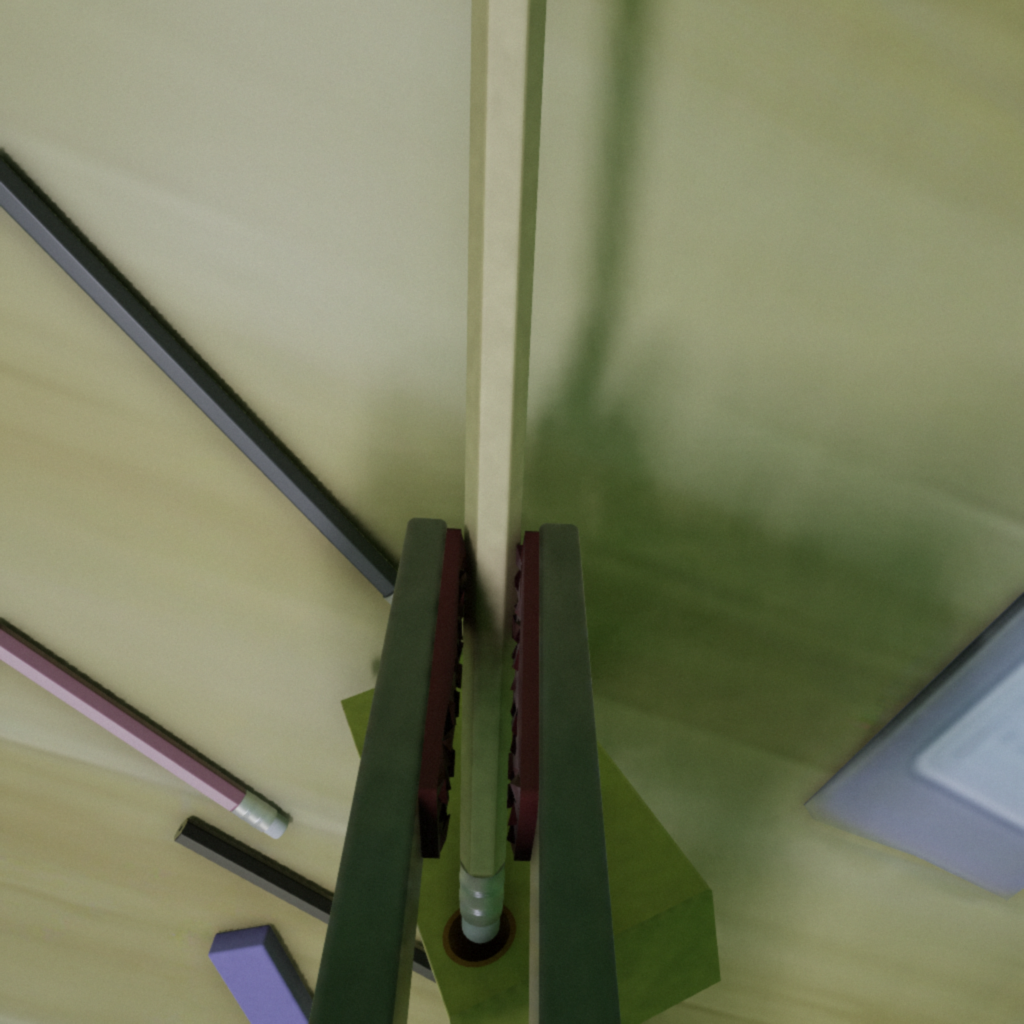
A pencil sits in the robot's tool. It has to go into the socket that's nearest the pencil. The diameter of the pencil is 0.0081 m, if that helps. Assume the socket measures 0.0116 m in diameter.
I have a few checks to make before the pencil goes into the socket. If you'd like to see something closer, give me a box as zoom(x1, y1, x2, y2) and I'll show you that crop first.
zoom(340, 804, 560, 1024)
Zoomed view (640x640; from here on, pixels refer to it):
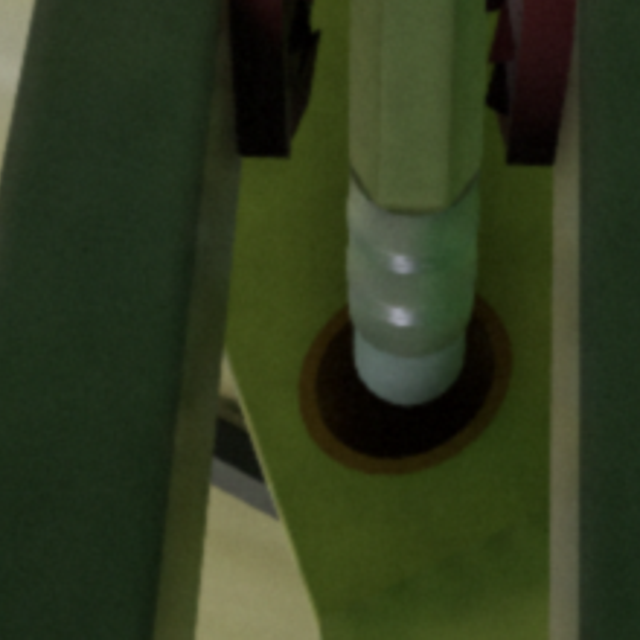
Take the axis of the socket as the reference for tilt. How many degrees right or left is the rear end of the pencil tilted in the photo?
12° right.
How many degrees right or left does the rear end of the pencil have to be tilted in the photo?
12° left.
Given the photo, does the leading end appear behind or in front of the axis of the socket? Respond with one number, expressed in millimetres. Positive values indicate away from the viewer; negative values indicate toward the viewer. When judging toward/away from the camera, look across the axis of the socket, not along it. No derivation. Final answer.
0
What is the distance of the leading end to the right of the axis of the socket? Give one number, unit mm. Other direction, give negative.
0
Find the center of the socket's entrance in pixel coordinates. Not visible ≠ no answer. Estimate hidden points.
[404, 373]
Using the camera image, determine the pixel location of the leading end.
[408, 361]
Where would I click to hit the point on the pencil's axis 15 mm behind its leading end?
[413, 196]
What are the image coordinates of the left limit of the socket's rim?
[316, 406]
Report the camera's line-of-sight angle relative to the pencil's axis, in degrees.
37°
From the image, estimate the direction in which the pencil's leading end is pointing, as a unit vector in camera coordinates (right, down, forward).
[-0.04, 0.89, 0.45]
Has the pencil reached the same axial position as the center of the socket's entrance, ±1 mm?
yes
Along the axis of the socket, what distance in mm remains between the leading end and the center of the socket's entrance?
1 mm
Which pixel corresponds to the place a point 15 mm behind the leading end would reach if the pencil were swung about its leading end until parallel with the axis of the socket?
[362, 199]
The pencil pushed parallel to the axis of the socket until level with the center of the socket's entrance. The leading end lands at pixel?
[411, 369]
